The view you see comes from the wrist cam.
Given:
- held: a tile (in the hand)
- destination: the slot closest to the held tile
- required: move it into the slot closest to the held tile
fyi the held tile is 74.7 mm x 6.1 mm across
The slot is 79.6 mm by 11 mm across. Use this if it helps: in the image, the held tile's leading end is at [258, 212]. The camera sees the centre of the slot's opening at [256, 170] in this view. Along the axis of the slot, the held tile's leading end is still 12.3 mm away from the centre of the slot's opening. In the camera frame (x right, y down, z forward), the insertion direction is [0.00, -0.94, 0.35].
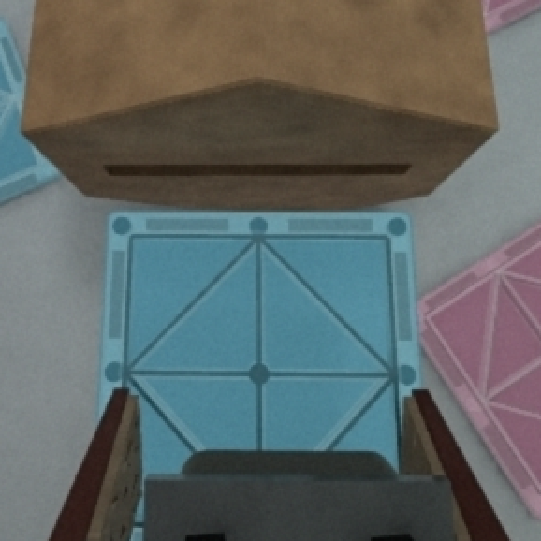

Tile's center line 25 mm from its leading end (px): [258, 317]
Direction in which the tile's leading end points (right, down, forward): [0.01, -0.96, 0.27]
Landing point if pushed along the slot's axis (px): [257, 164]
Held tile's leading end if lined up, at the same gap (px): [256, 216]
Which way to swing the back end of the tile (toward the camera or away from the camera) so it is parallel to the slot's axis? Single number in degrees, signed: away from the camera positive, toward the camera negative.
-5
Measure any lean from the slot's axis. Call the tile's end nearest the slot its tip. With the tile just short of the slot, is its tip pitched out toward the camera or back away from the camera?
Out toward the camera
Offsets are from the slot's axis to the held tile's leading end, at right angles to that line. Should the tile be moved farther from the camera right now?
Yes
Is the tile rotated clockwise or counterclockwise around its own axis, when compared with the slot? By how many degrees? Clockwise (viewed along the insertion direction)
0 deg
